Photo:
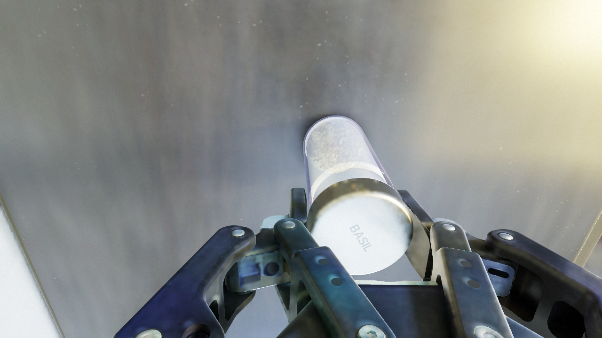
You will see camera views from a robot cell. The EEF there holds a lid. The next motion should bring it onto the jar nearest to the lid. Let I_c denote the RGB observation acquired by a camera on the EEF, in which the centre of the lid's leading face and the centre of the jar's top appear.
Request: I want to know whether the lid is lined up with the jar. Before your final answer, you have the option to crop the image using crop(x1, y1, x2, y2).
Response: crop(300, 90, 480, 270)
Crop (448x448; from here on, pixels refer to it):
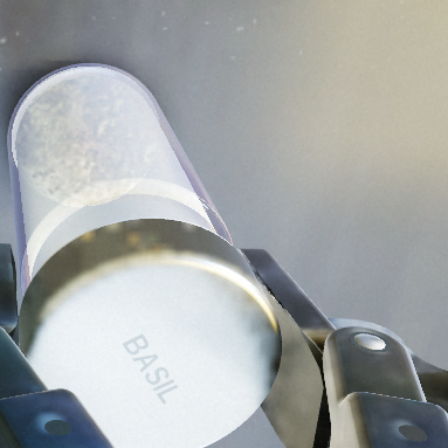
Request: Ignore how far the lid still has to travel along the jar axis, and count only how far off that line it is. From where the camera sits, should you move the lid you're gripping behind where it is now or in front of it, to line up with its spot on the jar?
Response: Behind
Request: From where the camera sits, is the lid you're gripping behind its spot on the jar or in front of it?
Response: In front
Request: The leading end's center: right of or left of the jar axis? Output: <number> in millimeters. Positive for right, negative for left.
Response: 0
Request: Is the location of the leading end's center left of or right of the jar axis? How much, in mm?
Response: 0 mm
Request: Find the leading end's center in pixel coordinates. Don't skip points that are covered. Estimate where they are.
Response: (138, 320)
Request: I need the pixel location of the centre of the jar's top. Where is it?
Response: (128, 280)
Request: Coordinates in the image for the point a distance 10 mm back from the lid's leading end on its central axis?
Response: (148, 354)
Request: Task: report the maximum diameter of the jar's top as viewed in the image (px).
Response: 211
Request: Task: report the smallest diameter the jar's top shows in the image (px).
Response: 173
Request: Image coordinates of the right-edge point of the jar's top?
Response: (232, 251)
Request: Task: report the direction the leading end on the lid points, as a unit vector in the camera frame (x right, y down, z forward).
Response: [-0.04, -0.47, 0.88]
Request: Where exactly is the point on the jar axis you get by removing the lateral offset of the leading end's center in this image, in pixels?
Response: (142, 324)
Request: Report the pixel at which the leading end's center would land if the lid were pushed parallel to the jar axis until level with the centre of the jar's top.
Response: (125, 277)
